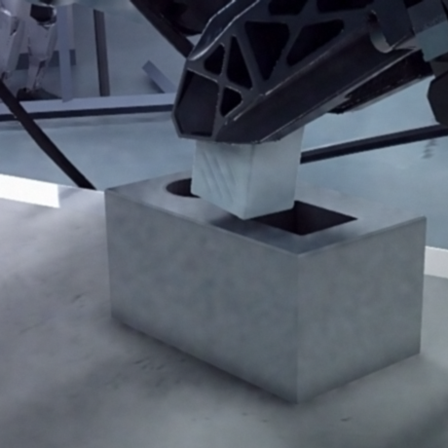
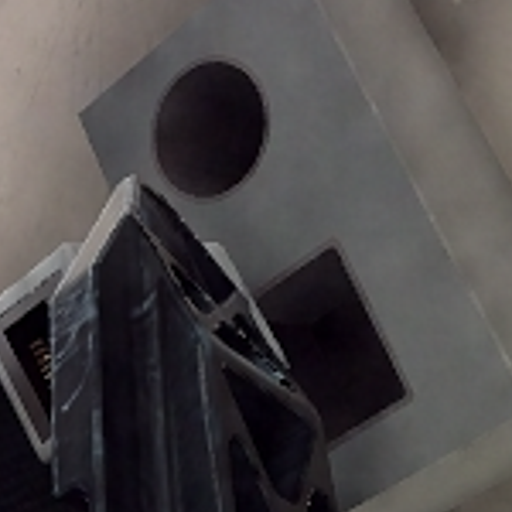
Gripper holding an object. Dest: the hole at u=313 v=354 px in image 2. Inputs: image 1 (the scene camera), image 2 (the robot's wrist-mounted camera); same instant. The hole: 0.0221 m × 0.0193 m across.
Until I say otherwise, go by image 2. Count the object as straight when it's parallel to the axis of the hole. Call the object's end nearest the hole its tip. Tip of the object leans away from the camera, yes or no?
Yes

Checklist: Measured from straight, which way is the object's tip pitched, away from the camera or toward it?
The tip is pitched 6° away from the camera.

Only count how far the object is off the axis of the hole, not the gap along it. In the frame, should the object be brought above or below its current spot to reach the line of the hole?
Below

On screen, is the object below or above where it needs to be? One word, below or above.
above

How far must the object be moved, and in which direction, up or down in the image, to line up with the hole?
2 mm down

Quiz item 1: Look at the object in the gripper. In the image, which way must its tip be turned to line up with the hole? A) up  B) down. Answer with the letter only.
B

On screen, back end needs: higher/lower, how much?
Higher, 5°

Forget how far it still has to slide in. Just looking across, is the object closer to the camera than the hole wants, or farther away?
farther away

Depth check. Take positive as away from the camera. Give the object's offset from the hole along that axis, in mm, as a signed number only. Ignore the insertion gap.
+14
